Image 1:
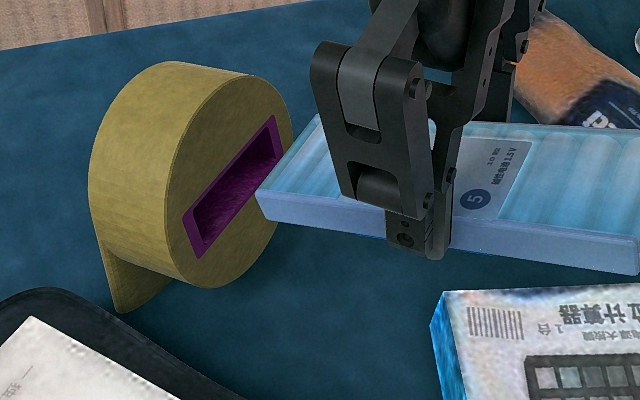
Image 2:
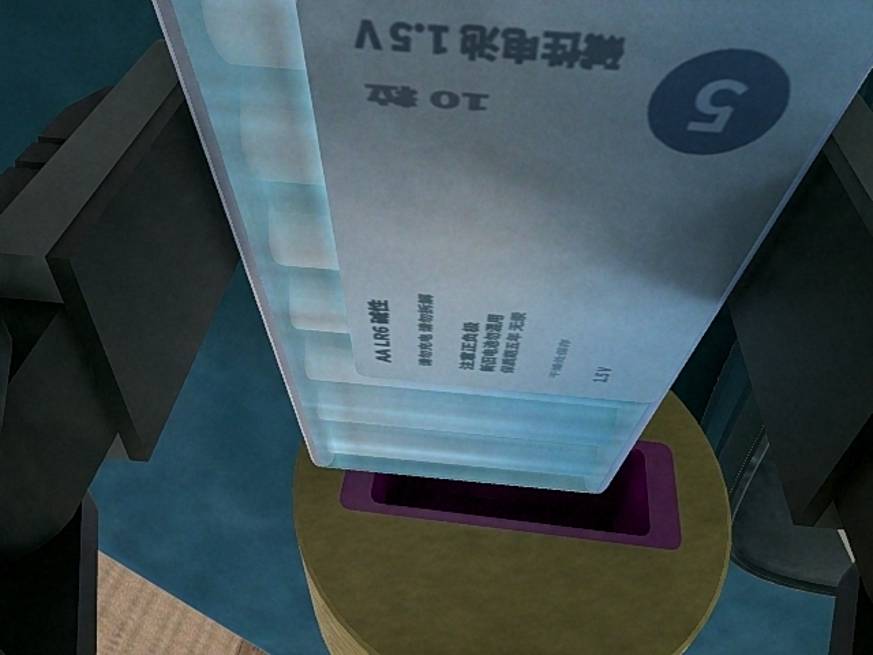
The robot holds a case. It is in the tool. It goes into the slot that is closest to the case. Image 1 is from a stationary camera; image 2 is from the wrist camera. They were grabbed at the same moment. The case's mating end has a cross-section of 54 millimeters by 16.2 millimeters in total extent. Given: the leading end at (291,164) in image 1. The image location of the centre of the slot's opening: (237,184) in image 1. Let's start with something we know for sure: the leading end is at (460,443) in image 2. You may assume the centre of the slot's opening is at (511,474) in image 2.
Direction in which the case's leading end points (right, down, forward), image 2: [-0.01, 0.51, 0.86]
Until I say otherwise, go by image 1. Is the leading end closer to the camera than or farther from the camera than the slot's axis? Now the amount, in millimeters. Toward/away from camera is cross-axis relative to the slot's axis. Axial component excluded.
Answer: Farther, 2.2 mm
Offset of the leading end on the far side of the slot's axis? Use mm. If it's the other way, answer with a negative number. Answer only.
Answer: 2.2
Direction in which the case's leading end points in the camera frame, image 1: [-0.82, -0.10, 0.56]
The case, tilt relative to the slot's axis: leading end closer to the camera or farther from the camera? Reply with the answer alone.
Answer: Farther
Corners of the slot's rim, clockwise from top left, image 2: (385,418), (644,449), (651,537), (368,502)
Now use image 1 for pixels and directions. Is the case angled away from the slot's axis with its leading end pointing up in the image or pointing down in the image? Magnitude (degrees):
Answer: Down, 7°
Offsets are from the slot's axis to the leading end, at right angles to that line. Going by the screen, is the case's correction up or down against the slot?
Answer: The correction is down on the screen.
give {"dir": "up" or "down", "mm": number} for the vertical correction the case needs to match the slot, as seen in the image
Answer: {"dir": "down", "mm": 13.9}
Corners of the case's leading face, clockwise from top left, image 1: (315,111), (326,139), (265,220), (251,193)
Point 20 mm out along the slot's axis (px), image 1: (275,194)
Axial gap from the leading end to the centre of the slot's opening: 22.3 mm
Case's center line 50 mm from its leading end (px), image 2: (476,299)
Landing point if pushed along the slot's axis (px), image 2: (454,500)
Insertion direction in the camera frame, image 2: [-0.04, 0.66, 0.75]
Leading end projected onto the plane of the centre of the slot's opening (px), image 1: (247,153)
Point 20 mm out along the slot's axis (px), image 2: (522,423)
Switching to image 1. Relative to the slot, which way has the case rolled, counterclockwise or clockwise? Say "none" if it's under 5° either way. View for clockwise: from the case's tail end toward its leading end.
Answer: none
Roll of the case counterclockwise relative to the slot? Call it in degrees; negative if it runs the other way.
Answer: 1
